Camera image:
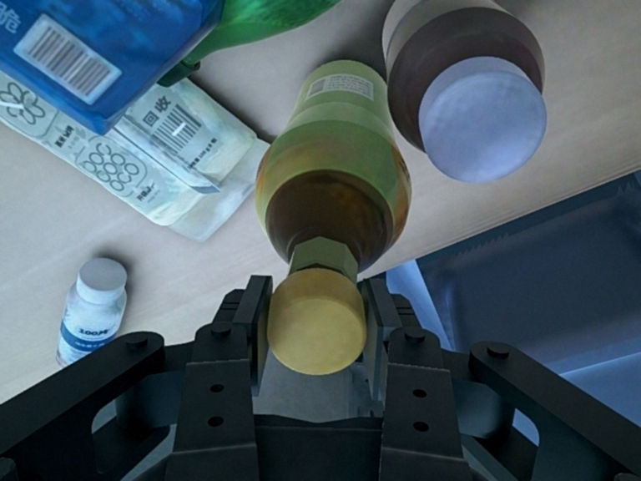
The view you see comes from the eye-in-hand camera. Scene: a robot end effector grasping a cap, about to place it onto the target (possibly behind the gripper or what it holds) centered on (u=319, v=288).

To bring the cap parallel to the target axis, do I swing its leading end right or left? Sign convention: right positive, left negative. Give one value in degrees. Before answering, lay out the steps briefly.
Leading end at (316, 307)
10 mm back along its center line: (316, 325)
If it were straight, that would be at (313, 330)
The difference has a component of 2.7 px right
At about 3.19 px/mm, that's 2.7 / 3.19 = 0.8 mm
Its tail end leans asin(0.8 / 10) = 5° that way, so its leading end points left
So: 5
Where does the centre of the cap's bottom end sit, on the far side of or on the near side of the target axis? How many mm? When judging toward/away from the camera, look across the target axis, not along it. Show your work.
Leading end at (316, 307), target at (319, 288)
Gap along the axis ≈ 10.0 mm
Pushed straight on, it lands at (319, 287)
Its miss has a component of 0.8 px to the near side
Scale that way ≈ 2.13 px/mm
Offset = 0.8 / 2.13 = 0.4 mm
So: 0.4 mm to the near side
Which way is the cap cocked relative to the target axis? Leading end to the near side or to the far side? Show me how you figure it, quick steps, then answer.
If it were straight, the cap would be seen about 45° from end-on
It's seen about 34° from end-on
Its tail end leans 45 - 34 = 11° to the near side, so its leading end points to the far side
So: far side
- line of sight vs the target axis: 43°
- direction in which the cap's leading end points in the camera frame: [-0.01, -0.43, 0.90]
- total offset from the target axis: 0.4 mm
